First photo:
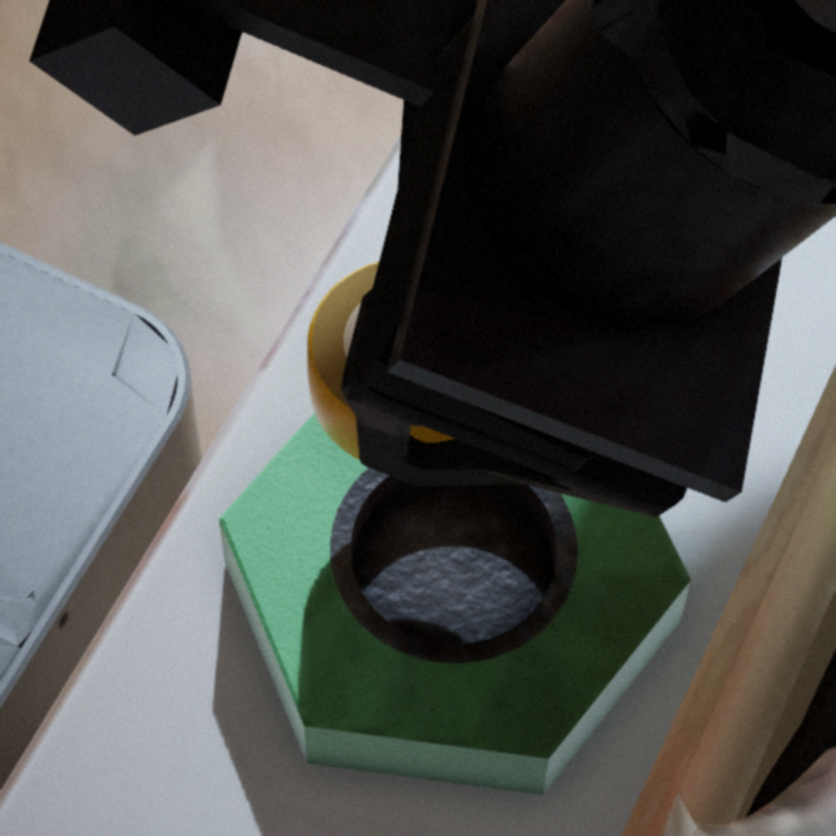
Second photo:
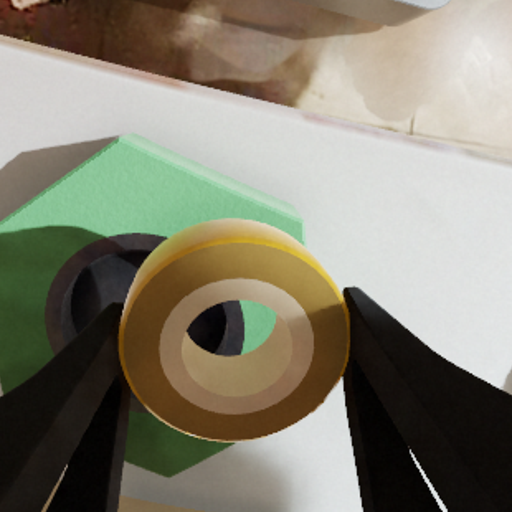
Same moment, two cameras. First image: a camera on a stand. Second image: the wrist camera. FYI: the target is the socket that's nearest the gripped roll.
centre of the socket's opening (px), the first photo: x=453, y=547
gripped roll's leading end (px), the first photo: x=410, y=386
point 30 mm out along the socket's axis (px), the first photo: x=457, y=487
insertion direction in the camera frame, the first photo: [-0.01, 0.46, 0.89]
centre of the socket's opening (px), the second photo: x=142, y=329
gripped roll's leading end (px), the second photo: x=229, y=314
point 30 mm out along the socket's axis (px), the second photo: x=125, y=381
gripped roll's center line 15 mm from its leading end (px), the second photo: x=235, y=342
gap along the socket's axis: 27 mm
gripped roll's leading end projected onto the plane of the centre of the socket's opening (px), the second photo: x=227, y=277
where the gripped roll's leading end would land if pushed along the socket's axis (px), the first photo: x=409, y=443

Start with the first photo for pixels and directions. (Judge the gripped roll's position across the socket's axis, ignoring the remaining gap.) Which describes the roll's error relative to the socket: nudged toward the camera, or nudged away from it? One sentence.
It's nudged away from the camera.

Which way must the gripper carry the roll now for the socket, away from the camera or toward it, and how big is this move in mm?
Toward the camera, 25 mm.

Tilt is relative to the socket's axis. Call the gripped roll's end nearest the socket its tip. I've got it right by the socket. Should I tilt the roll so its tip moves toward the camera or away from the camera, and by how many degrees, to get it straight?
Tip away from the camera, 3.2°

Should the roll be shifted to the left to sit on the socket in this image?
No

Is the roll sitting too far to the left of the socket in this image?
Yes

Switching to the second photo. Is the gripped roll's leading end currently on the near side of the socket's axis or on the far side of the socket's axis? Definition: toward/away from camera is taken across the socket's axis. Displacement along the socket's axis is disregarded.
near side

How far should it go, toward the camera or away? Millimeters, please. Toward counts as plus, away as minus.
-19 mm
